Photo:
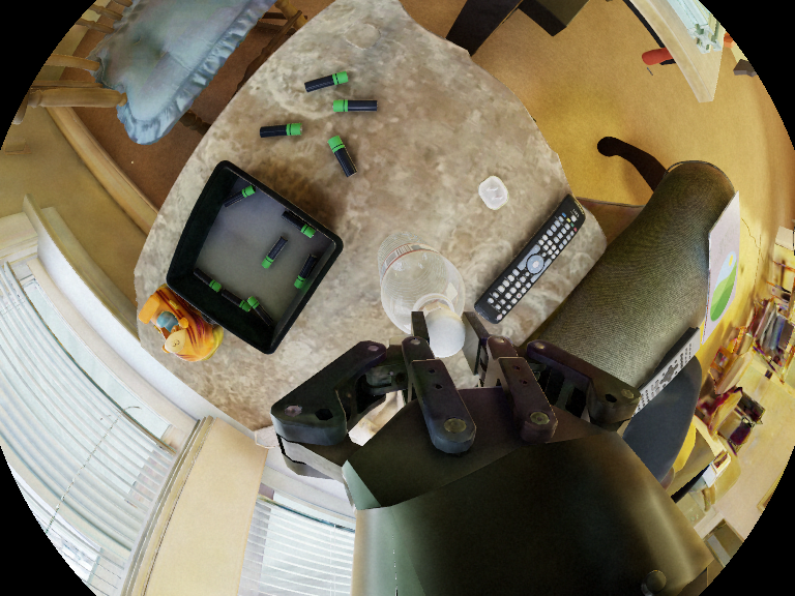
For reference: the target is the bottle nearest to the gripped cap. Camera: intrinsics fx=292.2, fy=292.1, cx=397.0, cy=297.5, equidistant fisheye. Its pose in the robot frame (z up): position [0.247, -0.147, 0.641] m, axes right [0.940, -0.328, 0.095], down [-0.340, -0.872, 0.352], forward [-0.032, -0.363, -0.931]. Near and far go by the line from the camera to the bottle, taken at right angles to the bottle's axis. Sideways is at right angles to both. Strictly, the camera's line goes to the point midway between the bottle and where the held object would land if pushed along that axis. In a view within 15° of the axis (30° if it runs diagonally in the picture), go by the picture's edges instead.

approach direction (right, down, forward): [-0.10, -0.35, 0.93]
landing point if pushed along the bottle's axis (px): x=439, y=326
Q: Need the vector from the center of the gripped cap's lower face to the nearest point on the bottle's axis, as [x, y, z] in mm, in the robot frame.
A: [0.1, 2.4, 0.0]
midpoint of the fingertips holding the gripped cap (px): x=441, y=326
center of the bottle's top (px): x=438, y=322
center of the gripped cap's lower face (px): x=441, y=330
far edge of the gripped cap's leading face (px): x=450, y=348
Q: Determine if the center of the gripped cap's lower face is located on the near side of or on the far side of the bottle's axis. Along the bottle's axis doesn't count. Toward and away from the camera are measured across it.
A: far side
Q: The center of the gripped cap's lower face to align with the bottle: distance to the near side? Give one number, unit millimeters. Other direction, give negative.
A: 2.4
